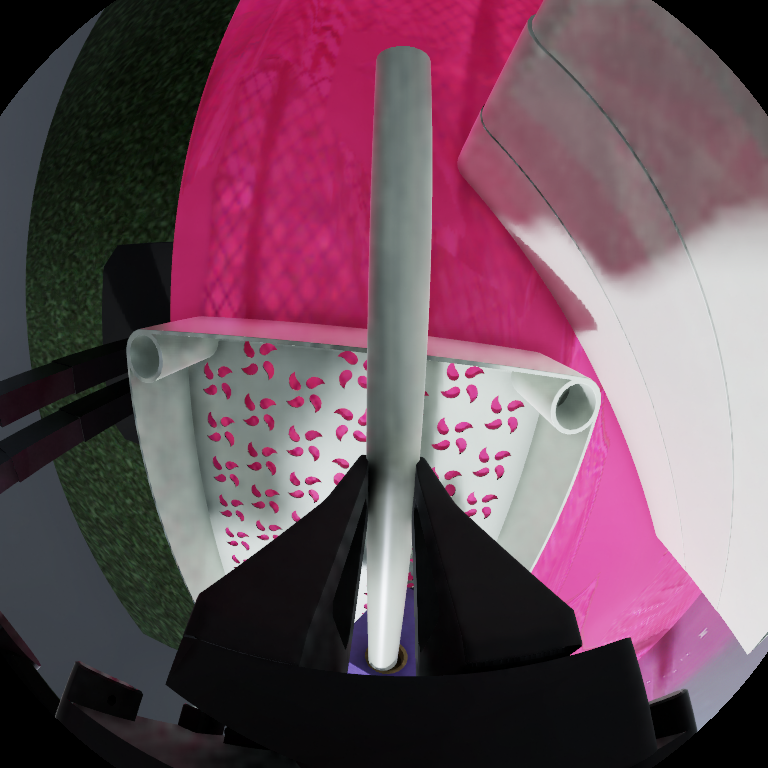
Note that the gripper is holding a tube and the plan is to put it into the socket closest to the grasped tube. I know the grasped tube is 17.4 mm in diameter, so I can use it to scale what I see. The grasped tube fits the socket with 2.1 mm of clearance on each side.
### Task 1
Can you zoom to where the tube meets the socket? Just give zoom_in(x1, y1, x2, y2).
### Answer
zoom_in(330, 590, 430, 690)
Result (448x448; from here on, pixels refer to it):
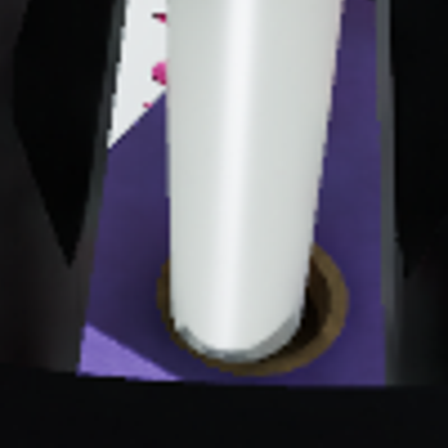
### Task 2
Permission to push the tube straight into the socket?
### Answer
Not yet. Swing the tube's back end 5° right, pivoting on its leading end. Shift the tube 1.6 mm right and 3.3 mm farther from the camera. Then guide it straight in.
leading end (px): (236, 309)
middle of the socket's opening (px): (252, 296)
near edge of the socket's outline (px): (234, 359)
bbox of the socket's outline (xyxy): [173, 234, 330, 361]
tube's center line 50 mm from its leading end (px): (246, 138)
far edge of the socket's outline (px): (269, 236)
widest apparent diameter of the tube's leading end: 129 px
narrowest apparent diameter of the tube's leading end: 103 px
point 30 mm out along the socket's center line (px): (278, 204)
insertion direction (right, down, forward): [-0.10, 0.95, 0.29]
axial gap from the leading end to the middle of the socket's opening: 1.3 mm
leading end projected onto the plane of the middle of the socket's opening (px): (235, 312)
